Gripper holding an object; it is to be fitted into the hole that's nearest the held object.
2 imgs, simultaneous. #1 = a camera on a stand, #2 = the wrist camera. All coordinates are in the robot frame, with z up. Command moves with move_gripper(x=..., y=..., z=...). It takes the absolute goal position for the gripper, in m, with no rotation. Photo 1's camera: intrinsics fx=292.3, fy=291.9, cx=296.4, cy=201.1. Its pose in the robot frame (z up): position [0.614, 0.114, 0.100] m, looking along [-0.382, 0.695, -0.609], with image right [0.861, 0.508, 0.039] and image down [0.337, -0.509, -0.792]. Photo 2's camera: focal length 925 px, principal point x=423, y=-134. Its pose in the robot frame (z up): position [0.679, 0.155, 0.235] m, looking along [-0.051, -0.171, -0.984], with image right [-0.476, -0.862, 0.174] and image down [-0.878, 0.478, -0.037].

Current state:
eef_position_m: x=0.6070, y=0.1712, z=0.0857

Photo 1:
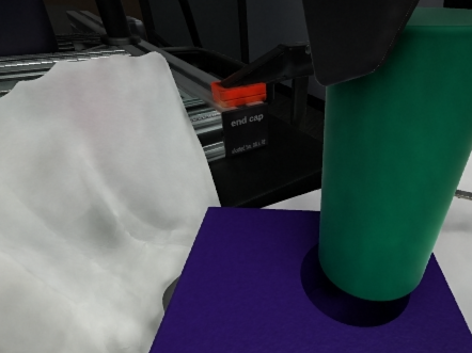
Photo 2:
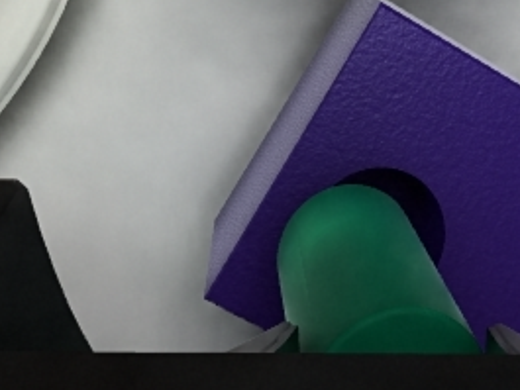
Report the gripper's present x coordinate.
0.6070 m
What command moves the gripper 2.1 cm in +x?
move_gripper(x=0.6280, y=0.1712, z=0.0857)
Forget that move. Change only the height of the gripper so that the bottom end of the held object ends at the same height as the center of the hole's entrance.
move_gripper(x=0.6070, y=0.1712, z=0.0842)
